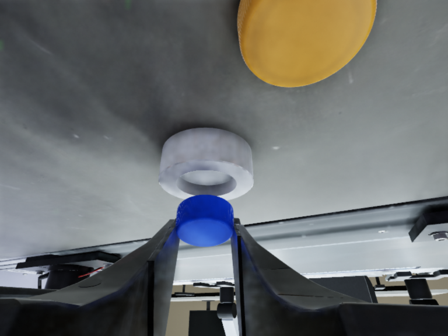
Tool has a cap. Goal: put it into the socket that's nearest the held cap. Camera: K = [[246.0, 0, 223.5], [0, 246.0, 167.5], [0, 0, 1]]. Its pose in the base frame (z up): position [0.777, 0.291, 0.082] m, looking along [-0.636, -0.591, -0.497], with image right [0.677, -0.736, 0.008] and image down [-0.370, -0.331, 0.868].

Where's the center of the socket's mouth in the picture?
(206, 184)
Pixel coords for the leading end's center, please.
(205, 212)
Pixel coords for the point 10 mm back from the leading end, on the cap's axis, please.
(204, 228)
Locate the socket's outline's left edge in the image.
(176, 184)
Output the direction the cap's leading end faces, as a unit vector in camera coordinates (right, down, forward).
[-0.03, -0.70, 0.71]
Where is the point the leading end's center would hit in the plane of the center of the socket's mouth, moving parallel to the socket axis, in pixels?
(206, 186)
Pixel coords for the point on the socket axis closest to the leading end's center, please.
(205, 210)
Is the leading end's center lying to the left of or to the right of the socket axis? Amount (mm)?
0.2 mm left
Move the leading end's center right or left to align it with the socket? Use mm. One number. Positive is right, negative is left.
0.2
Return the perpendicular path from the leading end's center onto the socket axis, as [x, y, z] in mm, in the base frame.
[2.1, 1.5, 0.0]
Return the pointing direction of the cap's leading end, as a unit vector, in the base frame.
[-0.21, -0.17, -0.96]
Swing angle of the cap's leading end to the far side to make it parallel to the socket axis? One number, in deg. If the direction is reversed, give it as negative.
-16
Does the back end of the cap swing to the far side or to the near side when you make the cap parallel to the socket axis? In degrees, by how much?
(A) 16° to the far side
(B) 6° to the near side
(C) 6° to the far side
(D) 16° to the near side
A
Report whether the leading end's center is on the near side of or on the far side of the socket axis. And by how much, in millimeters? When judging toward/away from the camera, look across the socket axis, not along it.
2.6 mm to the far side
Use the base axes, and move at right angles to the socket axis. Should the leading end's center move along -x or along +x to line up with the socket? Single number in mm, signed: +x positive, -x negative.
2.1
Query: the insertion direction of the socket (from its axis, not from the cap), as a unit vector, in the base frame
[0.00, 0.00, -1.00]
